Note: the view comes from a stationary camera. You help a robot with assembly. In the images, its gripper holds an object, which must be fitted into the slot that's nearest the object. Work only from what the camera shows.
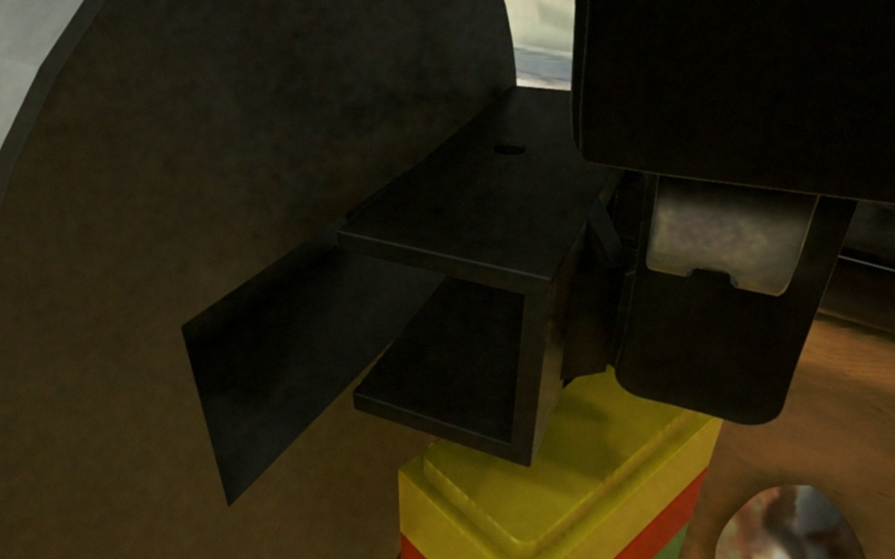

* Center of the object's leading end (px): (440, 219)
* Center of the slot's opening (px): (363, 290)
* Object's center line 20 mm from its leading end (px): (539, 240)
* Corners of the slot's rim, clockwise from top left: (180, 326), (464, 128), (460, 271), (227, 509)
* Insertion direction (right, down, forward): [-0.84, -0.26, 0.47]
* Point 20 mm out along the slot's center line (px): (461, 324)
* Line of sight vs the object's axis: 70°
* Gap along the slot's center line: 3.8 mm

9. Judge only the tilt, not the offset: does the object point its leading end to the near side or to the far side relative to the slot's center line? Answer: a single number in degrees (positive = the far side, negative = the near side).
-5

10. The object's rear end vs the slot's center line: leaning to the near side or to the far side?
Far side

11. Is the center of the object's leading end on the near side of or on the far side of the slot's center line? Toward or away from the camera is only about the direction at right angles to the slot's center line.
Far side

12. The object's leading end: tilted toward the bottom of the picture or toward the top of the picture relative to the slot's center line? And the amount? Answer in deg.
3° down

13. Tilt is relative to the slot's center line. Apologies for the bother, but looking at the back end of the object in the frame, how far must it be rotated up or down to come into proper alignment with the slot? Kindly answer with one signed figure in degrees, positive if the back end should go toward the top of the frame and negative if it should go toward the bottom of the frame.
-3°
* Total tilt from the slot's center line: 6°
